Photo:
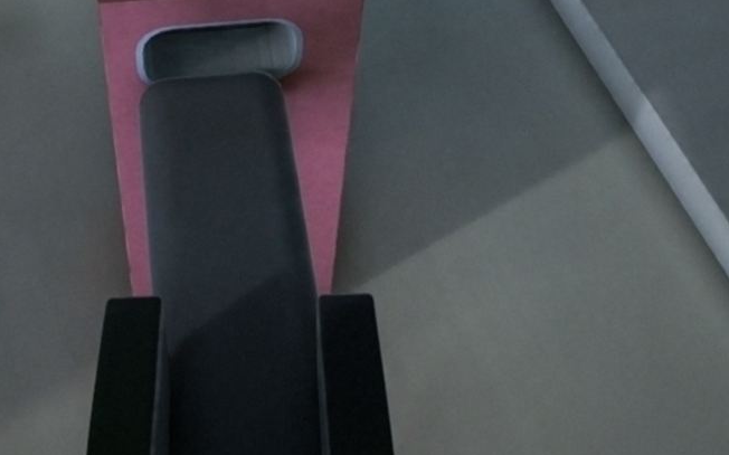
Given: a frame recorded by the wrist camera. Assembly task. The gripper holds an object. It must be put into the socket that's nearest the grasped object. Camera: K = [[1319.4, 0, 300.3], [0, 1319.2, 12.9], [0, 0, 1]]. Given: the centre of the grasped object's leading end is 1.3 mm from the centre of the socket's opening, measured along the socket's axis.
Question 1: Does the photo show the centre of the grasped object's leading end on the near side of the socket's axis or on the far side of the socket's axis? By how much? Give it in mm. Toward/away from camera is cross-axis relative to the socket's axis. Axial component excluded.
Far side, 7.0 mm
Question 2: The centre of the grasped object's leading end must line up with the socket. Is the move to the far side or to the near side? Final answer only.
Near side
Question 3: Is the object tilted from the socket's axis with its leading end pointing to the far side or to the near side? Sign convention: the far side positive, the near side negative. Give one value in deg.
1
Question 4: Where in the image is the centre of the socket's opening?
(220, 54)
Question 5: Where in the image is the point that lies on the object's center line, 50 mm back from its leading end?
(242, 366)
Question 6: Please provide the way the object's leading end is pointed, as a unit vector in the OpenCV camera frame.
[-0.14, -0.75, 0.65]
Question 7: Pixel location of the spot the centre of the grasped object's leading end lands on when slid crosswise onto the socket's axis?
(220, 60)
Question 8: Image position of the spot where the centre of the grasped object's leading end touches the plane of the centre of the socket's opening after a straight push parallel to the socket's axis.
(208, 82)
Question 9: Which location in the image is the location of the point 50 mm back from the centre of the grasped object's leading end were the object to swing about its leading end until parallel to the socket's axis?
(242, 368)
